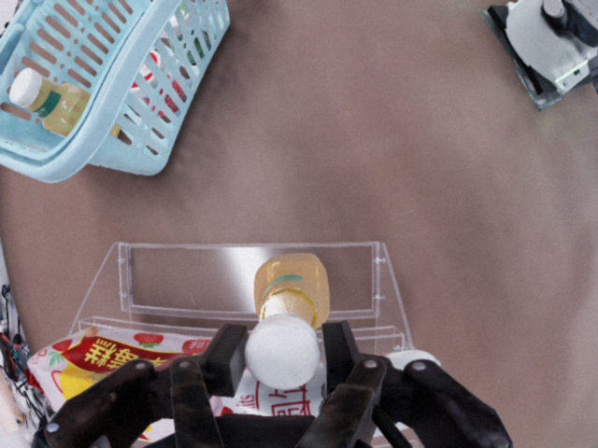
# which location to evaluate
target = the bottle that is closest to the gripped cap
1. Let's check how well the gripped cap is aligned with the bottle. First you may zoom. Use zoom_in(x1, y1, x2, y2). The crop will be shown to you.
zoom_in(190, 280, 330, 420)
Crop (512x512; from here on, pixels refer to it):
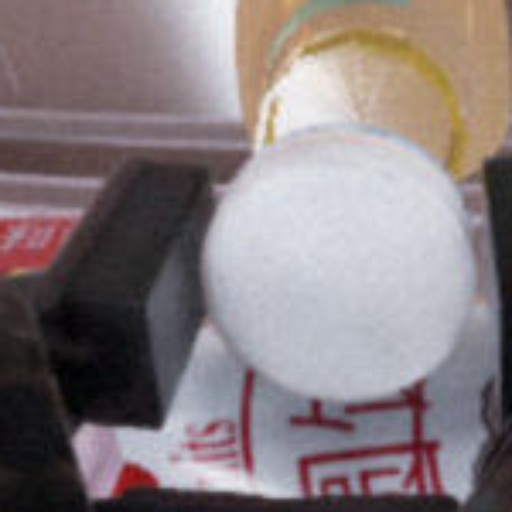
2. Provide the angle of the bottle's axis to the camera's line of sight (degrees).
16°
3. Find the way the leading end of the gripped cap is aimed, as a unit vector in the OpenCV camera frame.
[0.02, 0.06, 1.00]
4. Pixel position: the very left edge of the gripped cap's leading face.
[218, 220]
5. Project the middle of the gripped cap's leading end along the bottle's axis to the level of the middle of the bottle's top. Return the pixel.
[348, 227]
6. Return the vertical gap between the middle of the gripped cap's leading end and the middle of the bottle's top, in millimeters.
7.5 mm
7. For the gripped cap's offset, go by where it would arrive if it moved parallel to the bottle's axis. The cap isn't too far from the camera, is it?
Yes, it is.
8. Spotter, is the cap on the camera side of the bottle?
No
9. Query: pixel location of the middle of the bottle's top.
[359, 145]
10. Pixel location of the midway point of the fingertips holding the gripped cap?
[350, 206]
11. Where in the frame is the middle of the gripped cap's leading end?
[345, 243]
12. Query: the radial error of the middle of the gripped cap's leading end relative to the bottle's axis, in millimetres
13.9 mm
